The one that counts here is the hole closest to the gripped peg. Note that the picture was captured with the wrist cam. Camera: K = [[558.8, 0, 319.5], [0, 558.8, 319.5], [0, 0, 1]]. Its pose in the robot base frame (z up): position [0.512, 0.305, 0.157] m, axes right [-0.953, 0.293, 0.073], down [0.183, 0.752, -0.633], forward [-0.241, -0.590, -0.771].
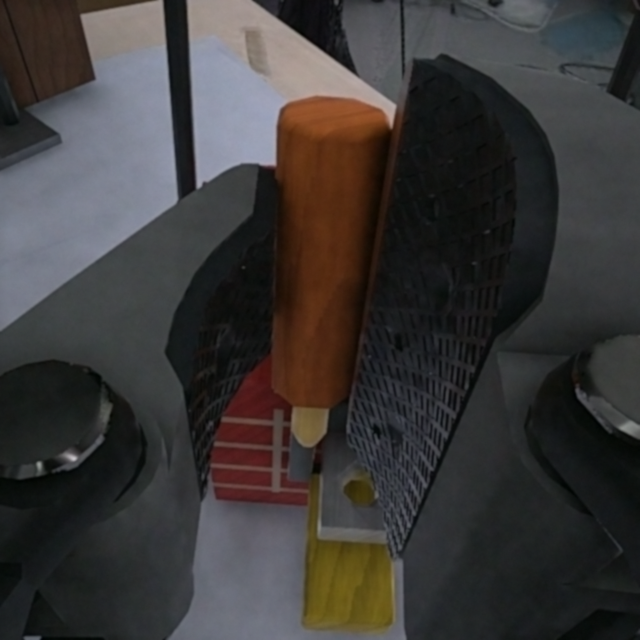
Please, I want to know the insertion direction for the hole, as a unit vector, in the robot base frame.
[0.00, 0.00, -1.00]
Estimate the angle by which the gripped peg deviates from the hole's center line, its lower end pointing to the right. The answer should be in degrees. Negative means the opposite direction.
+3
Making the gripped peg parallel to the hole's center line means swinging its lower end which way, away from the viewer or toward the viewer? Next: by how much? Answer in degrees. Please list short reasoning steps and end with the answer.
Lower end at (307, 440)
50 mm back along its center line: (329, 185)
If it were straight, that would be at (333, 232)
The difference has a component of 52.0 px away from the viewer
At about 5.5 px/mm, that's 52.0 / 5.5 = 9.5 mm
Its back end leans asin(9.5 / 50) = 11° that way, so its lower end points toward the viewer
So: 11° away
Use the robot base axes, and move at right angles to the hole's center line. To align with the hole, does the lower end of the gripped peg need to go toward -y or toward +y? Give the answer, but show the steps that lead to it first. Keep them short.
Move to the right ≈ 11.8 mm, along [-0.87, 0.50, 0.00]
Move away from the viewer ≈ 0.7 mm, along [-0.50, -0.87, 0.00]
y: 11.8 × 0.5 + 0.7 × -0.87 = 5.3 mm
So: +y
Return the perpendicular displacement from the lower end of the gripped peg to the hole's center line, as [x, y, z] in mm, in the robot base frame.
[-10.6, 5.2, 0.0]
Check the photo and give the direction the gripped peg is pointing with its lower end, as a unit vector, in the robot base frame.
[0.05, 0.19, -0.98]
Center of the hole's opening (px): (361, 484)
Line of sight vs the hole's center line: 24°
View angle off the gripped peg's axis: 39°
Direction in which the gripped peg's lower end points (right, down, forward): [-0.07, 0.77, 0.63]
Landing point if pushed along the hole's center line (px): (303, 474)
